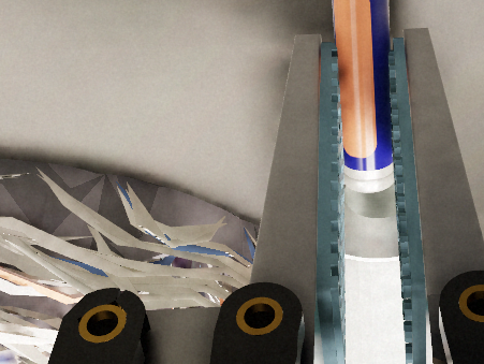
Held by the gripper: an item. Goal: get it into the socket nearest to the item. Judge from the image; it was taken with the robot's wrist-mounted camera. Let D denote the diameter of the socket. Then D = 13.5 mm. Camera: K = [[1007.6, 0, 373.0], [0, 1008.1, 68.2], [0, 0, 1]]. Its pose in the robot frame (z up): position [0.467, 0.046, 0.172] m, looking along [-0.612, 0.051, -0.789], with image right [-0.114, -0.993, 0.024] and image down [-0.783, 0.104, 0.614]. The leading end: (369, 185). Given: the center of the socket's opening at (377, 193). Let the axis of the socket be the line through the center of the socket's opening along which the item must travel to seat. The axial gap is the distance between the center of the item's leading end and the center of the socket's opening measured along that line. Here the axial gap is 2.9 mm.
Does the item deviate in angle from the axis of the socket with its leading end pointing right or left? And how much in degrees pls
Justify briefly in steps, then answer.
Leading end at (369, 185)
30 mm back along its center line: (362, 43)
If it were straight, that would be at (366, 64)
The difference has a component of 3.3 px left
At about 5.5 px/mm, that's 3.3 / 5.5 = 0.6 mm
Its tail end leans asin(0.6 / 30) = 1° that way, so its leading end points right
=> right, 1°
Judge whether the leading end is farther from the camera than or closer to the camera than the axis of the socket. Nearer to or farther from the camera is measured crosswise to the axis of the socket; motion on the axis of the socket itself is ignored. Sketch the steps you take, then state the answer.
Leading end at (369, 185), socket at (377, 193)
Gap along the axis ≈ 2.9 mm
Pushed straight in, it lands at (369, 195)
Its miss has a component of 2.3 px closer to the camera
Scale that way ≈ 3.59 px/mm
Offset = 2.3 / 3.59 = 0.6 mm
=> closer
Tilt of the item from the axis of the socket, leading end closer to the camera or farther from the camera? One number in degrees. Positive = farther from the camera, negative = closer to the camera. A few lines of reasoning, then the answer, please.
If it were straight, the item would be seen about 46° from end-on
It's seen about 61° from end-on
Its tail end leans 61 - 46 = 15° farther from the camera, so its leading end points closer to the camera
=> -15
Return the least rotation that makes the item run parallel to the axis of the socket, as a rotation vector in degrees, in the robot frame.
[-1, -15, -1]
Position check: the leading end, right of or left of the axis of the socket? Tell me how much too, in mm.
left, 1.6 mm
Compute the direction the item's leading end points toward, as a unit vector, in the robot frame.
[-0.96, 0.07, 0.26]
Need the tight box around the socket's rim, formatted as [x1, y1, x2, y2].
[343, 169, 411, 218]
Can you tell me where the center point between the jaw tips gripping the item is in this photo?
(365, 91)
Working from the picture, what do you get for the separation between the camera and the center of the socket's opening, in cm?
20.2 cm
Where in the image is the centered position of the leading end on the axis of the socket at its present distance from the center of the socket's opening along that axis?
(377, 183)
